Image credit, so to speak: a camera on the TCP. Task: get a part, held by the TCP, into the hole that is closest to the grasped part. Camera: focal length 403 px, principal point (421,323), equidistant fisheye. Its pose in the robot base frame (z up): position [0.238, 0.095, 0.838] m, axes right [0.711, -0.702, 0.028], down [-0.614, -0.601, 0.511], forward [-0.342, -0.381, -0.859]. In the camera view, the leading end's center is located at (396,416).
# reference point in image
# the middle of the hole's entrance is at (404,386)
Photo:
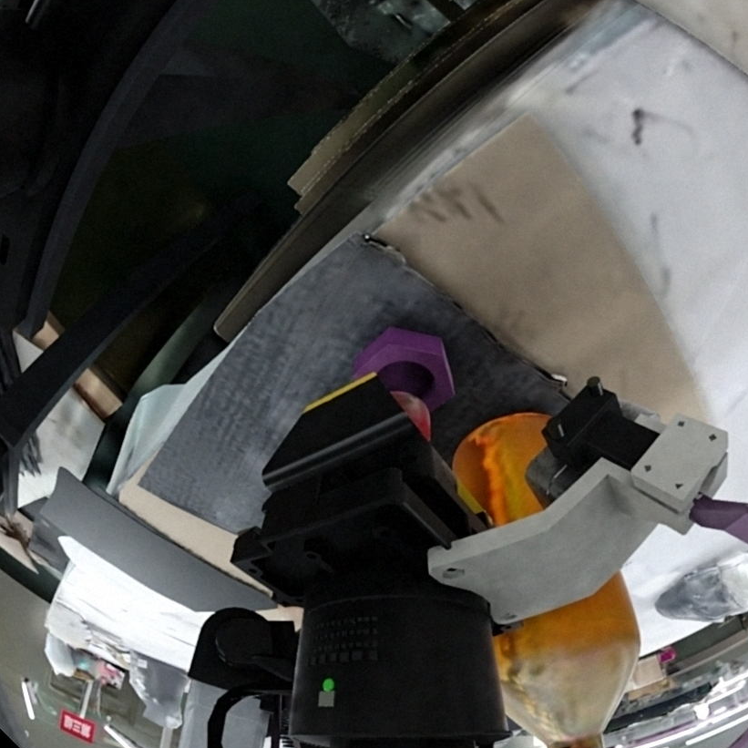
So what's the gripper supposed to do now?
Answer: Swing the part's back end 6 degrees farther from the camera, pivoting on its leading end. Shift the part 3.7 mm right. Then guide it straight in.
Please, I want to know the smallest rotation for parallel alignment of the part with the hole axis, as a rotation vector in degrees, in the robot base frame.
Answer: [4, -4, 0]
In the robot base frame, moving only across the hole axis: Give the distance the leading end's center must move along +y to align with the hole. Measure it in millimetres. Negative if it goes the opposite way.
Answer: -3.1
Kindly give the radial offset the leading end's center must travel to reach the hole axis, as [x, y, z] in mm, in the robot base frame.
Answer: [2.1, -3.1, 0.0]
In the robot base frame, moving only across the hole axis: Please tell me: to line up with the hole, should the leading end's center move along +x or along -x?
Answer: +x
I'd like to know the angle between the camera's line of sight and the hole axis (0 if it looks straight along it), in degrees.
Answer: 40
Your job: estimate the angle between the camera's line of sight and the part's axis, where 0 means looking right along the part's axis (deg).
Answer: 38
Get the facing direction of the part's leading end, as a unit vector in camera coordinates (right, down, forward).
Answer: [-0.03, -0.42, 0.91]
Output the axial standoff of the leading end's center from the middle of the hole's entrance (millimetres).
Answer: 24.7
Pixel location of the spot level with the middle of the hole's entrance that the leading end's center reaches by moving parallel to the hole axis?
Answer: (397,385)
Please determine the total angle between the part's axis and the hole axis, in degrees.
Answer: 6
